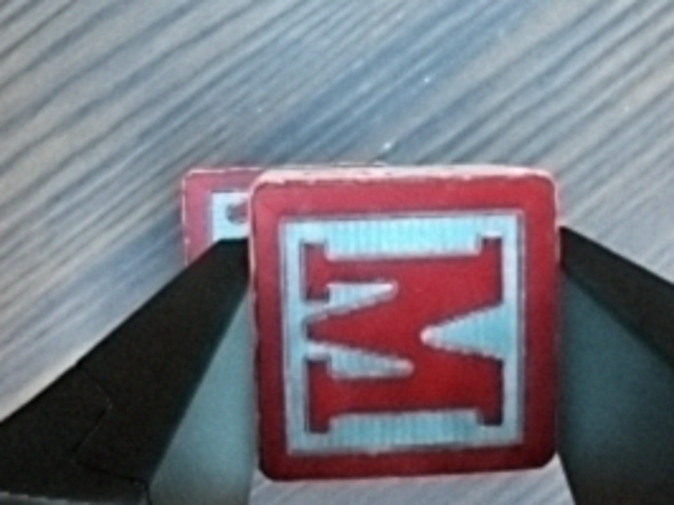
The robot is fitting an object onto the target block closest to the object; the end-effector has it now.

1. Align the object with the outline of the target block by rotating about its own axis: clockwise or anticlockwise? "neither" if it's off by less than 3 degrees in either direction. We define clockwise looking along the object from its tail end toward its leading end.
neither
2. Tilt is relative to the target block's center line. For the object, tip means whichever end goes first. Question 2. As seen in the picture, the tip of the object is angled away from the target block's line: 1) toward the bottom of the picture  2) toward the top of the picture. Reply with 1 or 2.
2
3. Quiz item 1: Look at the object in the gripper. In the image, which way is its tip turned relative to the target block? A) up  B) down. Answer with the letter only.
A
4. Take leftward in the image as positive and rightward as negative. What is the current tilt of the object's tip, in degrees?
2°
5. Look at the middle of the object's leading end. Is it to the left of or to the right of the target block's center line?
right
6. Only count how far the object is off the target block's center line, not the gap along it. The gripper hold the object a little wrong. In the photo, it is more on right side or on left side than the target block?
Right side
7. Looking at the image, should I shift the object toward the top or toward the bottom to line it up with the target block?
Shift it toward the top of the image.
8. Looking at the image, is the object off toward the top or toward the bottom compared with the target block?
It's off toward the bottom of the image.
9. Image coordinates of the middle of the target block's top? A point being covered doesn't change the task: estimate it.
[290, 271]
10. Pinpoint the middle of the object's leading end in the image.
[382, 287]
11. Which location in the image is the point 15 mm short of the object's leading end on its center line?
[394, 306]
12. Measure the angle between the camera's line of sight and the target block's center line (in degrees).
3
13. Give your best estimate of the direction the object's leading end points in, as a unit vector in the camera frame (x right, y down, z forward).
[0.00, -0.03, 1.00]
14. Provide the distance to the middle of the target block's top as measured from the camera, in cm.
14.2 cm
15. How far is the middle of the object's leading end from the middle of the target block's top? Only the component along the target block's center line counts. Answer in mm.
Can't tell exactly when looking along the axis: about 11 to 26 mm. A look from the side would help.
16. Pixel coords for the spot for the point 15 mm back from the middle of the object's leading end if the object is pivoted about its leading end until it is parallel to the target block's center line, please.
[388, 291]
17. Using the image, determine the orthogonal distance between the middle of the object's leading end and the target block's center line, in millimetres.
12.5
